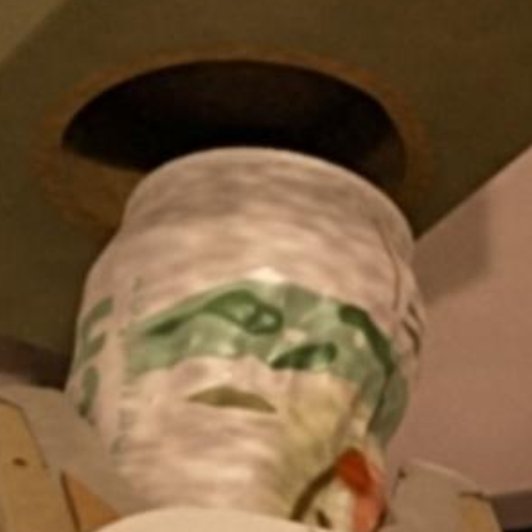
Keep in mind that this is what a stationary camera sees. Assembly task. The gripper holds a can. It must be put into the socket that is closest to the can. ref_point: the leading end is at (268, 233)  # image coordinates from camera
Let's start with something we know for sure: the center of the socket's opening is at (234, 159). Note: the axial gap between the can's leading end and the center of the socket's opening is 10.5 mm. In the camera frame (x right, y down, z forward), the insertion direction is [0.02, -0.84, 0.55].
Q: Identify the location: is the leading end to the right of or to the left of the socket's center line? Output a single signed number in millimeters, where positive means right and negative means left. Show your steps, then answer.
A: Leading end at (268, 233), socket at (234, 159)
Gap along the axis ≈ 10.5 mm
Pushed straight in, it lands at (268, 186)
Its miss has a component of 34.5 px right
Scale that way ≈ 5.31 px/mm
Offset = 34.5 / 5.31 = 6.5 mm
=> 6.5
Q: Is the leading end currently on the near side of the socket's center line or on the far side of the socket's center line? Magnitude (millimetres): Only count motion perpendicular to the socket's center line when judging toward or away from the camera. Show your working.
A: Leading end at (268, 233), socket at (234, 159)
Gap along the axis ≈ 10.5 mm
Pushed straight in, it lands at (268, 186)
Its miss has a component of 26.7 px to the far side
Scale that way ≈ 2.92 px/mm
Offset = 26.7 / 2.92 = 9.1 mm
=> far side, 9.1 mm
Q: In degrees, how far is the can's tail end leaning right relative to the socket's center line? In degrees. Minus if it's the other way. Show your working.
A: Leading end at (268, 233)
50 mm back along its center line: (235, 455)
If it were straight, that would be at (267, 464)
The difference has a component of 32.9 px left
At about 5.5 px/mm, that's 32.9 / 5.5 = 6.0 mm
Its tail end leans asin(6.0 / 50) = 7° that way, so its leading end points right
=> -7
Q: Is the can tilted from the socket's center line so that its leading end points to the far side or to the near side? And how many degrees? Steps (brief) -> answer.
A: If it were straight, the can would be seen about 57° from end-on
It's seen about 55° from end-on
Its tail end leans 57 - 55 = 2° to the near side, so its leading end points to the far side
=> far side, 2 deg
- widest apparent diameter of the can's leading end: 291 px
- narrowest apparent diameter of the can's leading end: 167 px
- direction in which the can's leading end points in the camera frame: [0.14, -0.80, 0.58]
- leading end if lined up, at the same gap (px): (234, 206)
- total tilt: 7 deg
